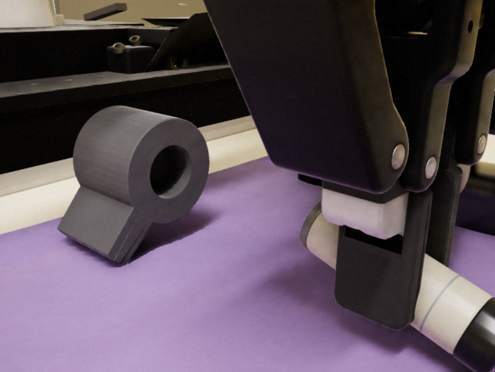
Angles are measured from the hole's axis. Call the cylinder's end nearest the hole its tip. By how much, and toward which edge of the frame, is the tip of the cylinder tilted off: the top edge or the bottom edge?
15° toward the top edge
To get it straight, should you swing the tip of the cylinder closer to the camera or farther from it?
farther
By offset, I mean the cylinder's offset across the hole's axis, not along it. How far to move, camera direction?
5.4 mm toward the camera.
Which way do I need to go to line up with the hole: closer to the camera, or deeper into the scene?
Closer to the camera.
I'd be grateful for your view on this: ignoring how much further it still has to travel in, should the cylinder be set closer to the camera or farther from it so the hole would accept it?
closer
